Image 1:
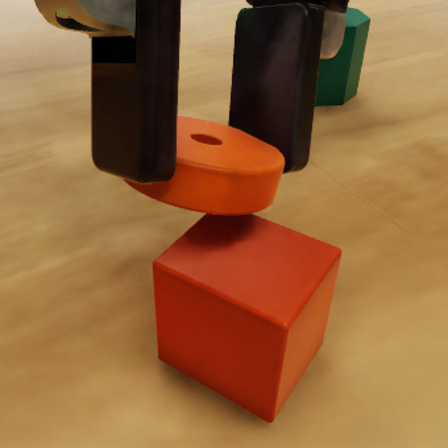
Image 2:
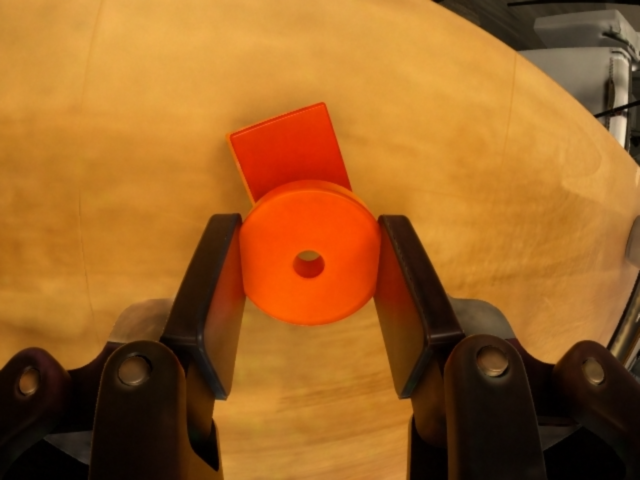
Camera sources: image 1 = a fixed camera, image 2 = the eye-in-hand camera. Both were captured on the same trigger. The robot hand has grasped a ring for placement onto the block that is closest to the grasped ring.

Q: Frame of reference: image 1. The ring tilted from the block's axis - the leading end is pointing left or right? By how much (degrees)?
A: left, 11°
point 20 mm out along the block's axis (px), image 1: [254, 175]
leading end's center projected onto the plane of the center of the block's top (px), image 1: [195, 213]

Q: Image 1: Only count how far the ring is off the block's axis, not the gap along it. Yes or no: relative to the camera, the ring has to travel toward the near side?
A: Yes

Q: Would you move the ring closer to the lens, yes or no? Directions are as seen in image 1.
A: Yes
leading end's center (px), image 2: [310, 248]
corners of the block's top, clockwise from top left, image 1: [148, 261], [219, 198], [344, 246], [288, 327]
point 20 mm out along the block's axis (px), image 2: [323, 184]
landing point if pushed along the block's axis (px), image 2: [300, 236]

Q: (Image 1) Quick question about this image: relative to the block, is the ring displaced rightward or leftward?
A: It's displaced leftward.

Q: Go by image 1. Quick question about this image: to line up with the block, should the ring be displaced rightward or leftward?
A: It should be displaced rightward.
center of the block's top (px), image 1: [248, 253]
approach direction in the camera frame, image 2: [-0.33, -0.32, 0.89]
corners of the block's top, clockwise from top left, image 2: [228, 135], [326, 100], [358, 206], [272, 244]
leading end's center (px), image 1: [195, 180]

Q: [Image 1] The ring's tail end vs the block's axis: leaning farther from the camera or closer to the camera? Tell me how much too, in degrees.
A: farther, 13°

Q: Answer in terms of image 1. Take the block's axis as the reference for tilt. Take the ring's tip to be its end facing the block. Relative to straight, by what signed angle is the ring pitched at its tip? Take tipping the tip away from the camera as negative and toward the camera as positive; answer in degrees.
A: +13°
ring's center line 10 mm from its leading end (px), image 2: [310, 265]
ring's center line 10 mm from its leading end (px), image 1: [204, 139]
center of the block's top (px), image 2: [298, 172]
